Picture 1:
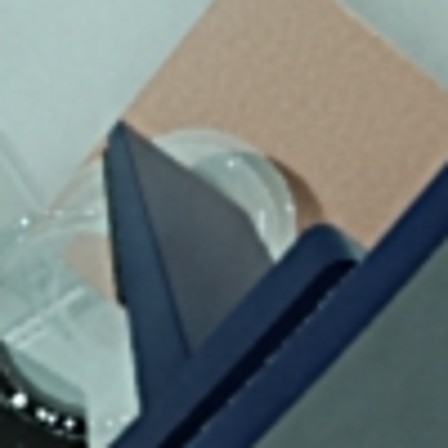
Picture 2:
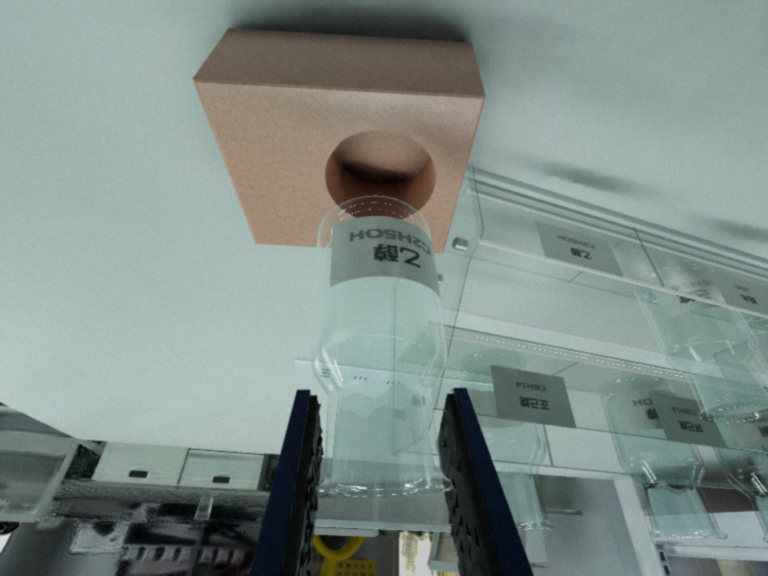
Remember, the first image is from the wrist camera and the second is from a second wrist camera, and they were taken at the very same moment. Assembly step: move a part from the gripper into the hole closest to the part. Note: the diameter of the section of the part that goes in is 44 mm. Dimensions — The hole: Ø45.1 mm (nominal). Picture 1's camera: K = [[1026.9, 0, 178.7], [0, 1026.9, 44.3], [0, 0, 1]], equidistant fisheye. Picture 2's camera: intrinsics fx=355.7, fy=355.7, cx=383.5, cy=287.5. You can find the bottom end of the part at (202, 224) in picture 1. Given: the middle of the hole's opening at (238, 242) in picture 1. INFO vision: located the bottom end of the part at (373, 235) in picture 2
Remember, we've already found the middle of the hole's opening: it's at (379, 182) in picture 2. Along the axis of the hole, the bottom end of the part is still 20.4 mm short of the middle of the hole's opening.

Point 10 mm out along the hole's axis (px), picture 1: (235, 248)
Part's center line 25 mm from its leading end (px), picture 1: (177, 244)
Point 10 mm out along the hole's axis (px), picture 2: (378, 198)
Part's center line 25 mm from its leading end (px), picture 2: (375, 288)
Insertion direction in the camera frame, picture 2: [0.03, -0.82, 0.57]
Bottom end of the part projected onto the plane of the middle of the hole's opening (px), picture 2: (376, 200)
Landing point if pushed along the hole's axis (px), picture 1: (212, 212)
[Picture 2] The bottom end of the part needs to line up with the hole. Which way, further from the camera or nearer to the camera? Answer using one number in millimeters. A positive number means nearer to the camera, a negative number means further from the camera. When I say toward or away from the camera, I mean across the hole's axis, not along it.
+9.8
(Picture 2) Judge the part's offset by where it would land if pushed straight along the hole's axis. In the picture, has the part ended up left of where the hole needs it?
Yes
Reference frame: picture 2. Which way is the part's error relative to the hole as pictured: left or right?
Left
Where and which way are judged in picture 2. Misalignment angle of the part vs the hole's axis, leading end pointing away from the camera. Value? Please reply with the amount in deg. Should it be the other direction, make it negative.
-3
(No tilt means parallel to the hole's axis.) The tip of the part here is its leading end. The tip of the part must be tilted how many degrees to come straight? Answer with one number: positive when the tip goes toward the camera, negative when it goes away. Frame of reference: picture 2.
-3°
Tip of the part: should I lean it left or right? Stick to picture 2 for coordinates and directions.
Right.
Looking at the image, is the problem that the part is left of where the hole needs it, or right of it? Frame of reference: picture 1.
It's left of it.
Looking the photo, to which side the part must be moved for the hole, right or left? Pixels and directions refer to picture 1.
Right
